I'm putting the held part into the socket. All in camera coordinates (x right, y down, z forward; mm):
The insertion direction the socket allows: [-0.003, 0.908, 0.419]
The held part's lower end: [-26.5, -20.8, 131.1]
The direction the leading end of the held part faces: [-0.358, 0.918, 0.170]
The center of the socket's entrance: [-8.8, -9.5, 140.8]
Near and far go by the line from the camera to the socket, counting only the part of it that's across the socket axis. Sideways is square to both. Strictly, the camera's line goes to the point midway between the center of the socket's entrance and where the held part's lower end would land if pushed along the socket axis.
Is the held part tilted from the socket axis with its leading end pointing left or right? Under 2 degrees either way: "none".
left

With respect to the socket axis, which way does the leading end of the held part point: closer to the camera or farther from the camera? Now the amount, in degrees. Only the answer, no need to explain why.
closer, 11 degrees

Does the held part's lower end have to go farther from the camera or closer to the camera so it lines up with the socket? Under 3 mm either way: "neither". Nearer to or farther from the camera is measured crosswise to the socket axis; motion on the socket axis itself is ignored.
neither

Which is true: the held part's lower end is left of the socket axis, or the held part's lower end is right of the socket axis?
left
